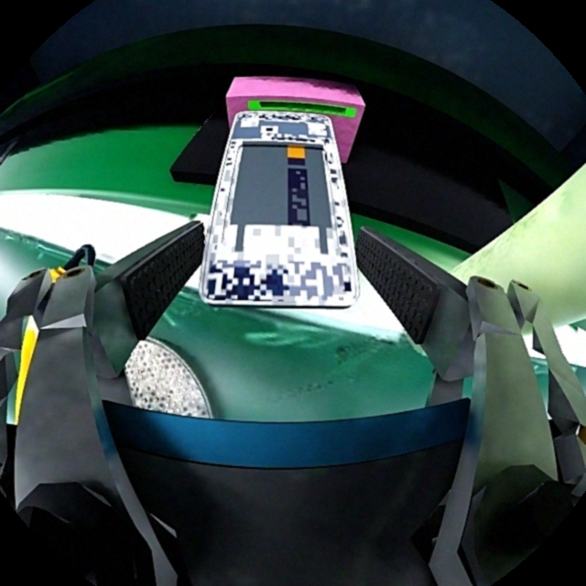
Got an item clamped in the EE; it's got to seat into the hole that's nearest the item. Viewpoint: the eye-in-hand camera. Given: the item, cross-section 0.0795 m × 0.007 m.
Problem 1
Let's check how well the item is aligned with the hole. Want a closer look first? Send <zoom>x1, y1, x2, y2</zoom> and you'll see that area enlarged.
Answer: <zoom>250, 50, 570, 370</zoom>
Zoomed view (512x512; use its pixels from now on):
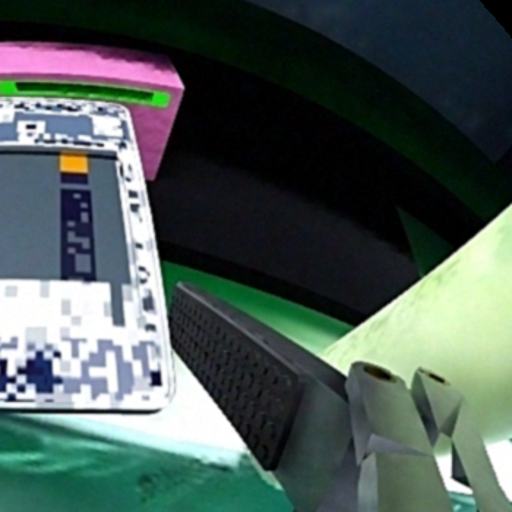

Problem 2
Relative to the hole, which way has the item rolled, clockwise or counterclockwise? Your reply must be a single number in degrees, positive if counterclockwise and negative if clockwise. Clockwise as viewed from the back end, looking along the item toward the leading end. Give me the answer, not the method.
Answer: -1

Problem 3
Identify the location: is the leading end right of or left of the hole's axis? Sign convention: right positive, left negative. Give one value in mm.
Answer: -18

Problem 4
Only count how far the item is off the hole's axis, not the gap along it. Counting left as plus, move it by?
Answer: -18 mm

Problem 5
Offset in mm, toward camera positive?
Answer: 4 mm

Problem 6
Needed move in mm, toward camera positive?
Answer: -4 mm
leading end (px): [53, 103]
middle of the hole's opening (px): [85, 90]
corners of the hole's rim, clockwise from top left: [15, 82], [154, 92], [151, 103], [15, 93]
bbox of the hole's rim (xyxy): [15, 82, 154, 103]
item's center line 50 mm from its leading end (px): [51, 156]
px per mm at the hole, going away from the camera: 1.4
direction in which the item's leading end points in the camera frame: [-0.01, -0.95, 0.32]
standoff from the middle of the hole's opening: 23 mm
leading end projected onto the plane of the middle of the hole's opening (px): [53, 85]
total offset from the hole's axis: 18 mm
